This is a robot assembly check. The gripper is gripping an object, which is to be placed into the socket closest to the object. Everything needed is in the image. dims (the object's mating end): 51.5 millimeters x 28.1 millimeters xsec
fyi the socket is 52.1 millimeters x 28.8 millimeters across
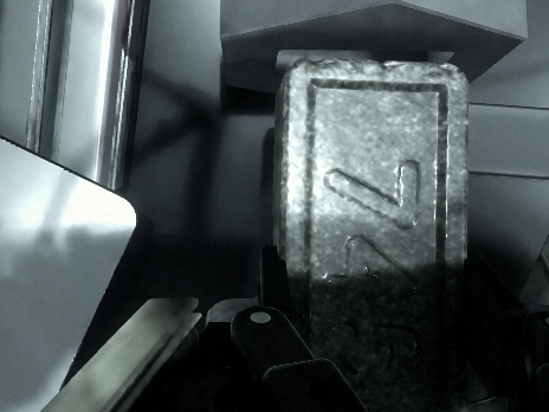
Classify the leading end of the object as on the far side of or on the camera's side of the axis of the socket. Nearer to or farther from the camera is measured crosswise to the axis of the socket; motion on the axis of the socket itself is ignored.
Camera's side

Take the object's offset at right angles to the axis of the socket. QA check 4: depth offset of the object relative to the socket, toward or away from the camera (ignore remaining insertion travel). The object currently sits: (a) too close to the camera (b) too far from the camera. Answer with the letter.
a

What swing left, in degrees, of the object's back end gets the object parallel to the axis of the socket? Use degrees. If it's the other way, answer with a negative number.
-1.0

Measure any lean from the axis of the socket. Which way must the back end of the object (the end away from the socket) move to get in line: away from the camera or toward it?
Toward it

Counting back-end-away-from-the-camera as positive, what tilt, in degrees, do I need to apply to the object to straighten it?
-2.5 degrees

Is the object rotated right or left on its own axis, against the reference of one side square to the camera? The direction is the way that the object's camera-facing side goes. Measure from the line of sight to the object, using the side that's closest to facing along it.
Right
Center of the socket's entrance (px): (358,66)
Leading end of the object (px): (365,68)
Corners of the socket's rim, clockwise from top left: (276,49), (458,51), (429,80), (273,78)
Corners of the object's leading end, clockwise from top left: (294,52), (457,56), (425,81), (286,77)
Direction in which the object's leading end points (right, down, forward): [0.02, -1.00, 0.08]
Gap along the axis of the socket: 4.1 mm
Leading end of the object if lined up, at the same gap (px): (358,79)
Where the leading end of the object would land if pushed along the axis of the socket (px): (365,54)
